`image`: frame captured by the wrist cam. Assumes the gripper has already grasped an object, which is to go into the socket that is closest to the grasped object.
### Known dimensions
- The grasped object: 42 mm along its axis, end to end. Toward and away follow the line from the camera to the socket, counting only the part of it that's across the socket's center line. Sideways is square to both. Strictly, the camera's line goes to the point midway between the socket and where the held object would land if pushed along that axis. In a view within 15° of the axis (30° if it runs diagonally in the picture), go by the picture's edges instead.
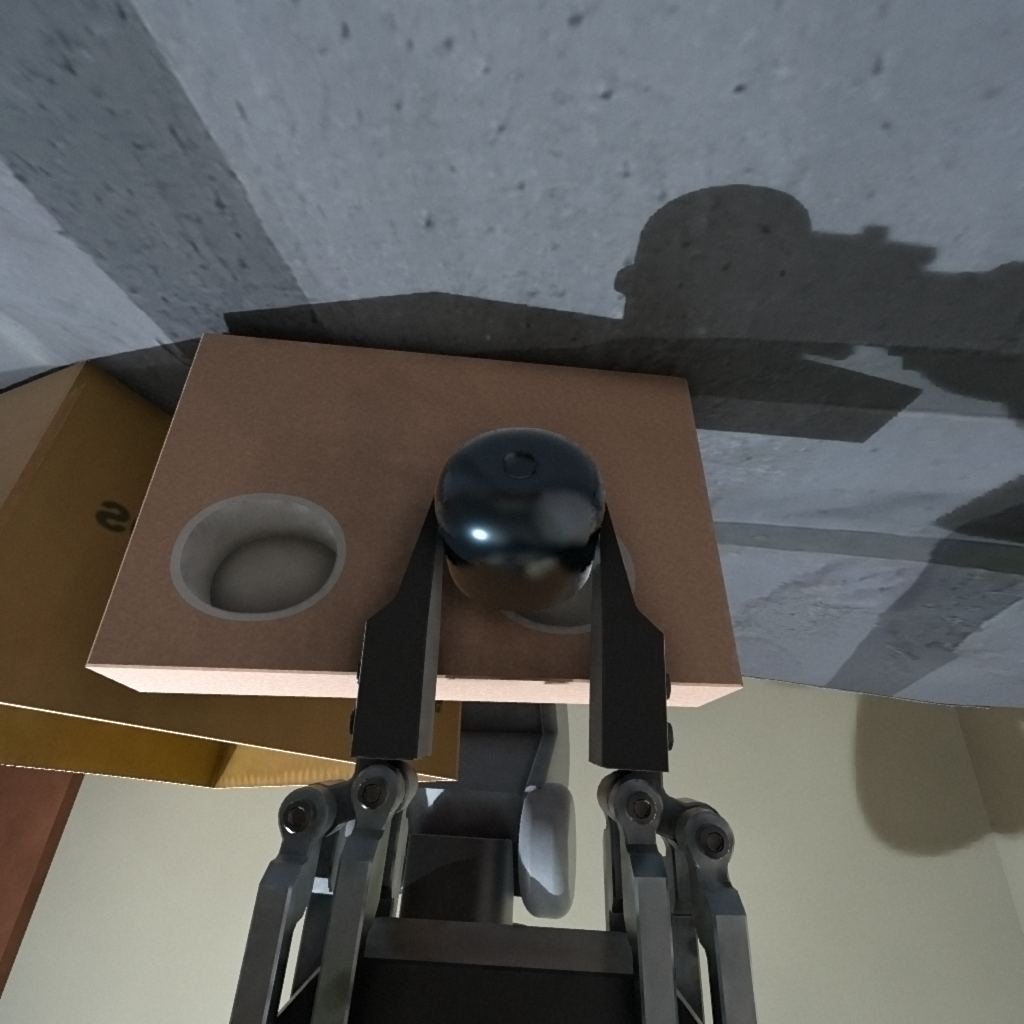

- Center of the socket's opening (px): [559, 569]
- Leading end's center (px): [519, 554]
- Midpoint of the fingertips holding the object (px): [521, 493]
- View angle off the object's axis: 25°
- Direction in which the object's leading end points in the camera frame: [0.01, 0.49, 0.87]
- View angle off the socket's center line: 26°
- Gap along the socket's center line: 7.7 mm
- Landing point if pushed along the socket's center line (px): [515, 566]
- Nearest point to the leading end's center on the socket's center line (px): [565, 558]

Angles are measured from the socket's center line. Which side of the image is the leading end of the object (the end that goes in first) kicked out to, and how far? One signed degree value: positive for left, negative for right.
-8°

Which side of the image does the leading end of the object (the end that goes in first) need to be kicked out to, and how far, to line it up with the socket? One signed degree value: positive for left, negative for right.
8°
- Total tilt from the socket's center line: 8°
